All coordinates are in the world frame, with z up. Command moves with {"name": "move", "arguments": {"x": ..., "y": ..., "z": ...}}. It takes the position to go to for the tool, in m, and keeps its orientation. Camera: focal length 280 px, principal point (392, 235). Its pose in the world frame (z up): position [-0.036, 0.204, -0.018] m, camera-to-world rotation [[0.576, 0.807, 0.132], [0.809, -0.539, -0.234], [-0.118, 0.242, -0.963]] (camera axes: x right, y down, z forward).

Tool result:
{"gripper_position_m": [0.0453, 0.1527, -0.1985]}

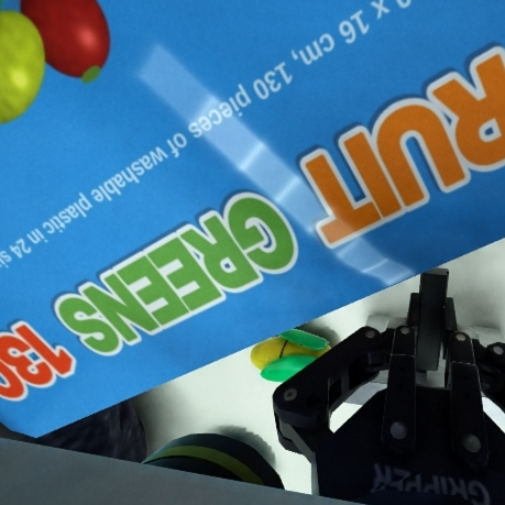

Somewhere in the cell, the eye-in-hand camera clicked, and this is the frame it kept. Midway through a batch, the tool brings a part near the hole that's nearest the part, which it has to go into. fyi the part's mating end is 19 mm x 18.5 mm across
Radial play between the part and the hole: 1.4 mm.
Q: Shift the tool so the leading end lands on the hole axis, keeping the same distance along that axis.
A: {"name": "move", "arguments": {"x": 0.0400, "y": 0.1461, "z": -0.2016}}
